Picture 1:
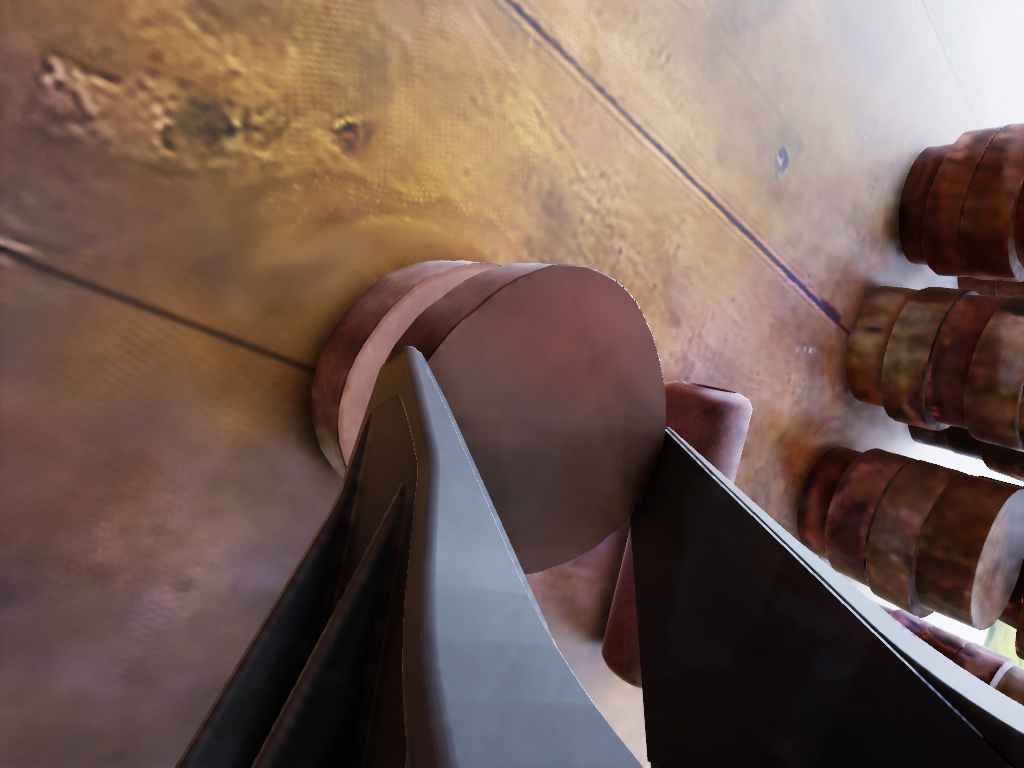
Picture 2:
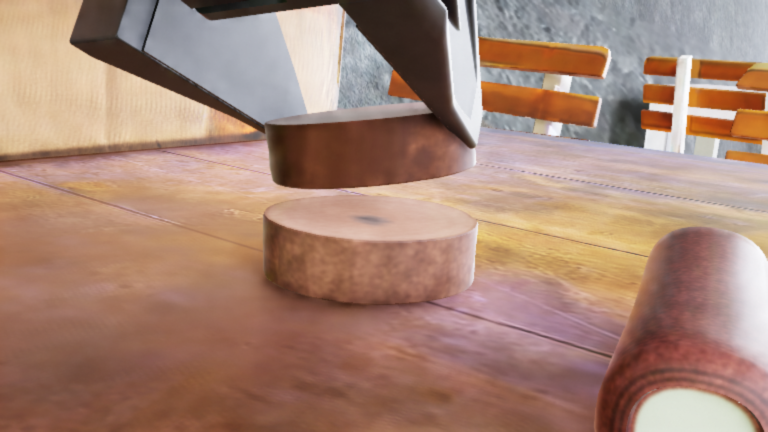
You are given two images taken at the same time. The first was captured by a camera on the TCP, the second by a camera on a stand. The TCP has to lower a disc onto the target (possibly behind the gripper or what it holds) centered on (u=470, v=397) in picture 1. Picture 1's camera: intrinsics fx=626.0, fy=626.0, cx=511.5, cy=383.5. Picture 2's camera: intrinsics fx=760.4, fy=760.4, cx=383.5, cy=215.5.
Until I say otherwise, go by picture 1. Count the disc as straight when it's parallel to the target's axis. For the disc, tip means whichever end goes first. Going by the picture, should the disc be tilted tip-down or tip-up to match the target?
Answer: tip-down

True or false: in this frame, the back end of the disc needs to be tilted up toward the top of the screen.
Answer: True

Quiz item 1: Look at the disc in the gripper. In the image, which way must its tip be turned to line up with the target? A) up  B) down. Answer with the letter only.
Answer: B

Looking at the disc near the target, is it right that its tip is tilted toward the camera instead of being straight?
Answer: No

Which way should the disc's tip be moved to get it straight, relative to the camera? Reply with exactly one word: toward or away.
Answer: toward

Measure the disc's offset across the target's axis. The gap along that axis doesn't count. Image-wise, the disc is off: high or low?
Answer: High

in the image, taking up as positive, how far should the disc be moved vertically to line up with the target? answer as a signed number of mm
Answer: -1 mm
